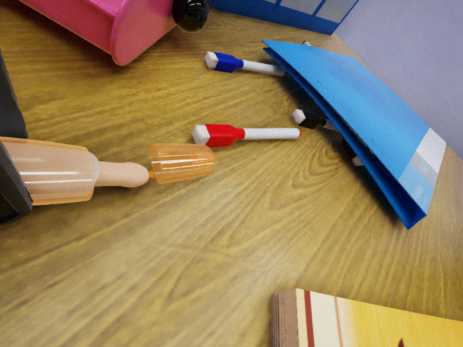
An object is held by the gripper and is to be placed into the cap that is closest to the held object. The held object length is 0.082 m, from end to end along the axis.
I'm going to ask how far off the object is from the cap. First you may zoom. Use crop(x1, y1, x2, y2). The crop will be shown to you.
crop(60, 130, 170, 240)
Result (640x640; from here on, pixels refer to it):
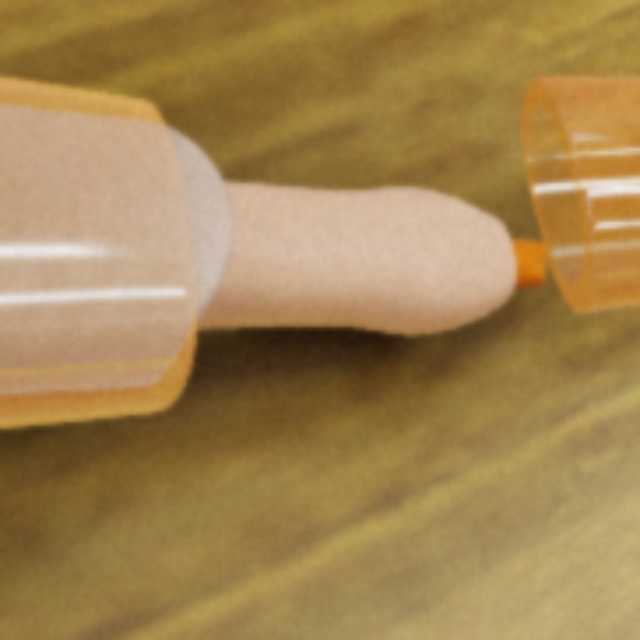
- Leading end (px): (548, 264)
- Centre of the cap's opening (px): (555, 193)
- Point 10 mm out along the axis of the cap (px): (449, 201)
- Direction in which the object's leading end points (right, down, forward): [0.66, 0.03, 0.75]
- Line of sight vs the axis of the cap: 73°
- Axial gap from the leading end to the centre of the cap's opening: 3.0 mm
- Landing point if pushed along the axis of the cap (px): (579, 261)
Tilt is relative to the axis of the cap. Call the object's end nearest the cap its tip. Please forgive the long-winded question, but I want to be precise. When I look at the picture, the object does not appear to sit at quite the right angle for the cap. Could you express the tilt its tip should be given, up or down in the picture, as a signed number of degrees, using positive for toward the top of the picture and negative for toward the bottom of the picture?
+7°
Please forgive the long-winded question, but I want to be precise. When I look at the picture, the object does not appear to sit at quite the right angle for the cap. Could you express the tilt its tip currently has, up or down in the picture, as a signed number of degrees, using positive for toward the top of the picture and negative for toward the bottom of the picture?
-7°
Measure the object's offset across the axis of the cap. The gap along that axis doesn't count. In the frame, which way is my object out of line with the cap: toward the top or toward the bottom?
bottom
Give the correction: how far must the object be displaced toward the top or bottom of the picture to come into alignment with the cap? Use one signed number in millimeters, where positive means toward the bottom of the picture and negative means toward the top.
-6.8 mm
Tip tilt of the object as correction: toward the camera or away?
As correction, the tip should be tilted 15° toward the camera.
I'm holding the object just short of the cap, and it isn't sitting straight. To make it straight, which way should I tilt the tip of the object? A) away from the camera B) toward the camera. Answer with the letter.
B
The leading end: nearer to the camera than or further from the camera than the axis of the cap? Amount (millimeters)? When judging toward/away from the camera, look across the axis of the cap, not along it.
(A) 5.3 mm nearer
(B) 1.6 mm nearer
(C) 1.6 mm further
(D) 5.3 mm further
A
